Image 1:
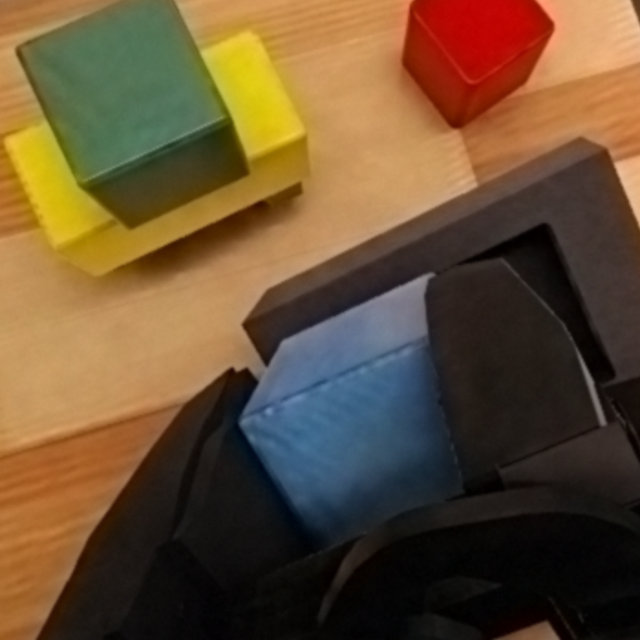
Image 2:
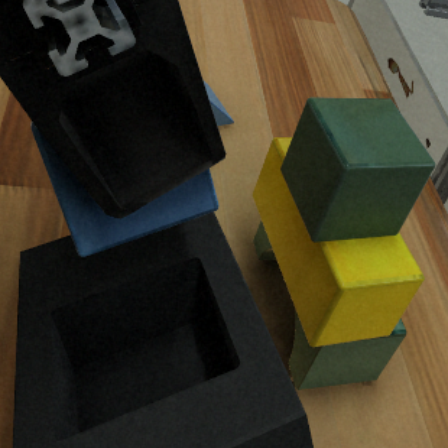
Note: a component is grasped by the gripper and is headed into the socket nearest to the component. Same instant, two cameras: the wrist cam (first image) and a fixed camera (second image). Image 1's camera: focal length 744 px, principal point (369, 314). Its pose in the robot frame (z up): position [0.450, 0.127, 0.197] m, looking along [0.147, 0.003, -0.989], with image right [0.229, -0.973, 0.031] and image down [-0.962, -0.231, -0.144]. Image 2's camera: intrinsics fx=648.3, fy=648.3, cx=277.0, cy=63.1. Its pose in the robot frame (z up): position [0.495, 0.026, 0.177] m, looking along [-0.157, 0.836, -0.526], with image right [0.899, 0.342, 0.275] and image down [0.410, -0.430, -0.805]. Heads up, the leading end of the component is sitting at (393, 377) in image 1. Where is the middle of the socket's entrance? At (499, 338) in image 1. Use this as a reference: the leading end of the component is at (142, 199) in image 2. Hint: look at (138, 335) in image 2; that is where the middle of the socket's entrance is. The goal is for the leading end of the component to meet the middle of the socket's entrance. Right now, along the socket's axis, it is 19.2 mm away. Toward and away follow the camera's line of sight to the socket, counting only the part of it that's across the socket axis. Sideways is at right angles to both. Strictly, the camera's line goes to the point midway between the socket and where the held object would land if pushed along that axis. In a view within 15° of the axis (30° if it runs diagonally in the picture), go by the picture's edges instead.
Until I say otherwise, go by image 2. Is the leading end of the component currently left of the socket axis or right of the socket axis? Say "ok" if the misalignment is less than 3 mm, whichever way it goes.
Right
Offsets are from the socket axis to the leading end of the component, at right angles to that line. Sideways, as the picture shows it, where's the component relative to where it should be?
Too far right
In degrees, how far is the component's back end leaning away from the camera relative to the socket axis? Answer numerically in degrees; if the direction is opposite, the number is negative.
+1
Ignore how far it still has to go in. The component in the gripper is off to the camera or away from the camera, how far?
Away from the camera, 17.2 mm.
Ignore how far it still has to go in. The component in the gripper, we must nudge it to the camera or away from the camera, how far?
To the camera, 17.2 mm.
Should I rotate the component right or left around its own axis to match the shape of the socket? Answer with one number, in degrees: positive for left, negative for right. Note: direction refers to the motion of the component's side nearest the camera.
-1
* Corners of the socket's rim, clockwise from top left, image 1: (379, 299), (548, 220), (618, 377), (455, 444)
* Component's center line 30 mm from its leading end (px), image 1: (379, 469)
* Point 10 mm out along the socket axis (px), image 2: (125, 298)
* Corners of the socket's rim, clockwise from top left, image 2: (50, 310), (200, 255), (241, 366), (54, 443)
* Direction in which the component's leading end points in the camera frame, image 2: [0.18, 0.91, 0.38]
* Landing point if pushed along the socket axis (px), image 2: (163, 268)
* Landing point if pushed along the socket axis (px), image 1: (397, 338)
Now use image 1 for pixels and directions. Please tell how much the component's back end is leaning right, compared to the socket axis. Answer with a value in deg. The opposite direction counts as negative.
-1
